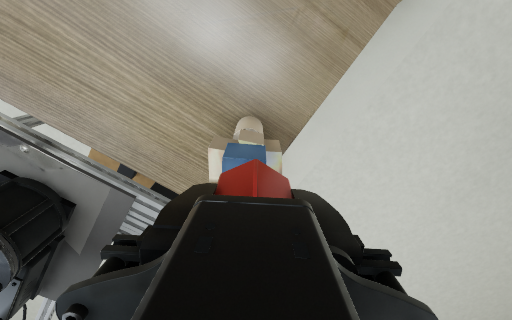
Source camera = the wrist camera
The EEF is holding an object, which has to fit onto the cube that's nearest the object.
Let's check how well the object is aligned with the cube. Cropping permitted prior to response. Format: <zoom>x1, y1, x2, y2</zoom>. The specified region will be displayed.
<zoom>200, 120, 320, 240</zoom>
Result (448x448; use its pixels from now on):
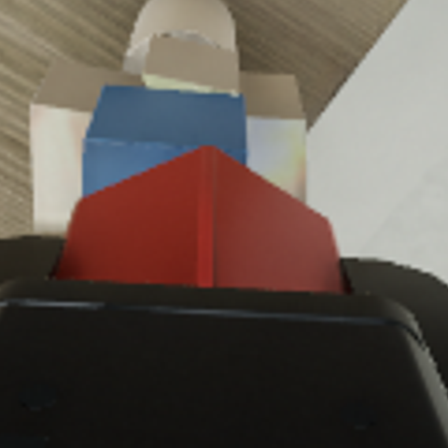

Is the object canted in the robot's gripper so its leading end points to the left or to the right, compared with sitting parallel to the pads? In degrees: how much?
Can't tell exactly from this view: somewhere between 19° left and 22° right. A closer look or another angle would help.

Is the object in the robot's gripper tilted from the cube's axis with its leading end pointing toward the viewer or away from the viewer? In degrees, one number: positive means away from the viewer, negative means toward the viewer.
1
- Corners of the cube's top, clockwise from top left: (81, 137), (249, 150), (234, 296), (78, 285)

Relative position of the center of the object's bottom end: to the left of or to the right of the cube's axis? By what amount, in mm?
Right, 7.1 mm

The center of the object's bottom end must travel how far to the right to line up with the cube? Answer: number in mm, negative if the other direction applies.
-7.1
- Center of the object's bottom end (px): (198, 273)
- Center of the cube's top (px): (161, 220)

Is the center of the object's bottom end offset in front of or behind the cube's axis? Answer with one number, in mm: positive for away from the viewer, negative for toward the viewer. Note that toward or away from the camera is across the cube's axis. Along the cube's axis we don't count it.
-4.3

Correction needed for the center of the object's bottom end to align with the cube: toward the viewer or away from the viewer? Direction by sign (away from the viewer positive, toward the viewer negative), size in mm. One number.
4.3
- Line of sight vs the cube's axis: 28°
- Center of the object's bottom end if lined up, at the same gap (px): (152, 293)
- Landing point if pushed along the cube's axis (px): (200, 202)
